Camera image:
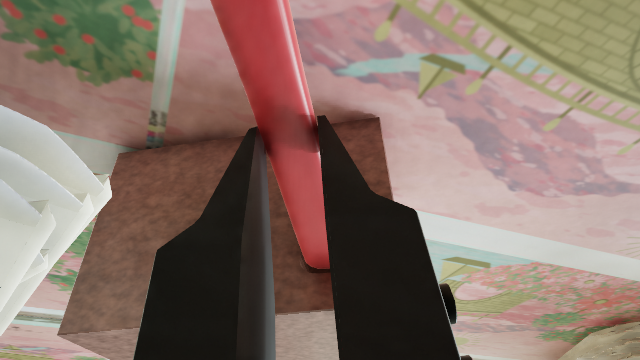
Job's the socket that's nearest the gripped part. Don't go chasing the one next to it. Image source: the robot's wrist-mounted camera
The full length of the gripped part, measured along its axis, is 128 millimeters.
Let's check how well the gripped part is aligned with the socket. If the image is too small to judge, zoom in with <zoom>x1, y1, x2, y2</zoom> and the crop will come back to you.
<zoom>240, 160, 410, 330</zoom>
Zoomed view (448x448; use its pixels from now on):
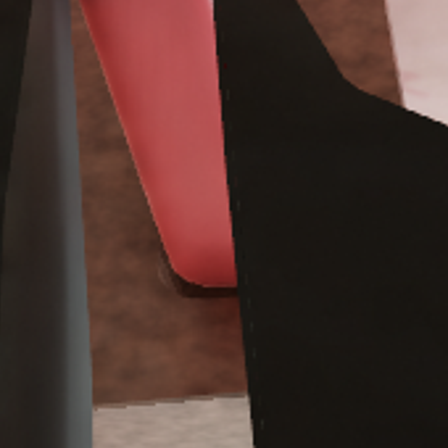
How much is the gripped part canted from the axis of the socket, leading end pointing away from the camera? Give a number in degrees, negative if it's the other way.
0
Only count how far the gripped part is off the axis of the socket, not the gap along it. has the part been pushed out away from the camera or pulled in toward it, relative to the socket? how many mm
pulled in toward the camera, 3.8 mm
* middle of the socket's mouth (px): (234, 255)
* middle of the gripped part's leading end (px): (236, 277)
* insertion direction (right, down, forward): [0.16, 0.59, 0.79]
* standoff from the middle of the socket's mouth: 1.5 mm
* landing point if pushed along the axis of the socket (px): (238, 283)
